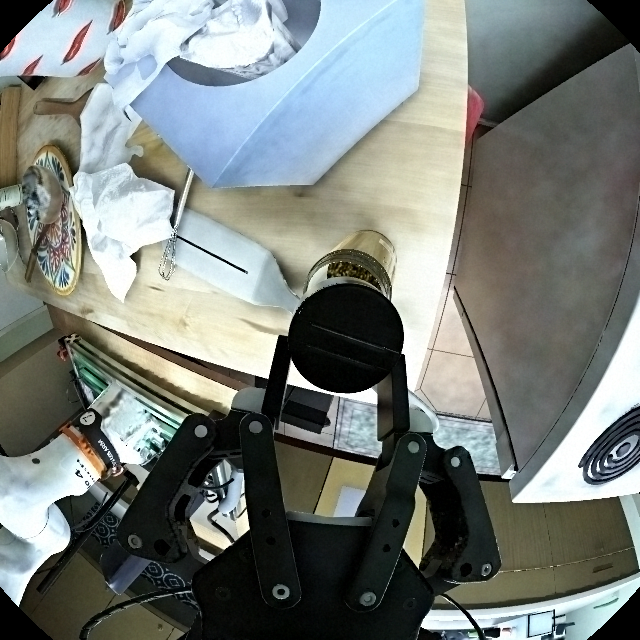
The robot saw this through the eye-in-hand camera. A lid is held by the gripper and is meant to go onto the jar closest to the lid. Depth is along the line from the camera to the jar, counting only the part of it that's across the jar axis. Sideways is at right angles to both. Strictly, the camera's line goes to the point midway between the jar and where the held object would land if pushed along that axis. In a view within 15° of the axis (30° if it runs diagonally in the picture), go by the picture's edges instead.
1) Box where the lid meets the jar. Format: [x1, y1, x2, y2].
[240, 210, 440, 410]
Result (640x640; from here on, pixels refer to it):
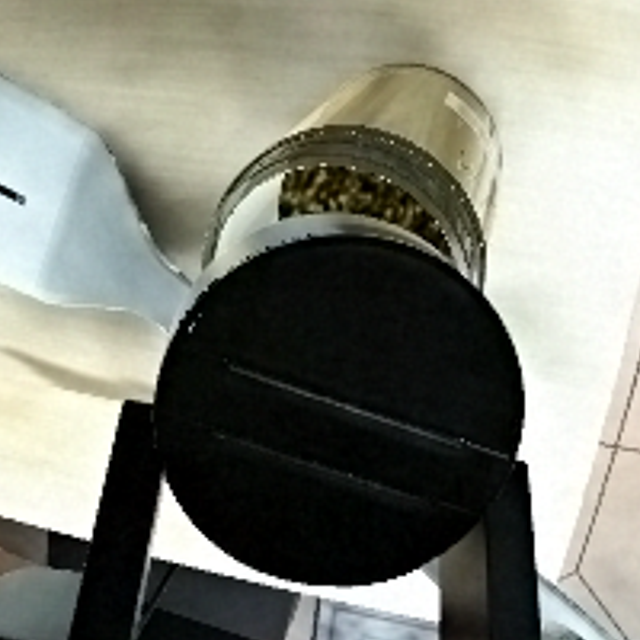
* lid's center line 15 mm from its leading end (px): (339, 412)
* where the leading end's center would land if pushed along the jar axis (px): (346, 343)
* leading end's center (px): (330, 378)
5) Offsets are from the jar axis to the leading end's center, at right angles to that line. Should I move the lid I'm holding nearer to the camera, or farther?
I should move it nearer.
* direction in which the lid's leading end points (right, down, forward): [-0.01, -0.27, 0.96]
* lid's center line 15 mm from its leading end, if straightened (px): (306, 428)
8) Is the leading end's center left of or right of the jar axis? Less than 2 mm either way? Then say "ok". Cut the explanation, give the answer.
right
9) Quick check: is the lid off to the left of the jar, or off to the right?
It's off to the right.
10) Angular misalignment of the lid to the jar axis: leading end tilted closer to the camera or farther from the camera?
farther
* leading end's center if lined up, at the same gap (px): (314, 322)
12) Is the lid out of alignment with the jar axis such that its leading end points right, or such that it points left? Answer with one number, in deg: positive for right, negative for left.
-11
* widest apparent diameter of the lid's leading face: 329 px
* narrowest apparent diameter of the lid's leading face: 312 px
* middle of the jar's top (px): (332, 290)
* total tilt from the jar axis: 20°
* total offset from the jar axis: 9.2 mm
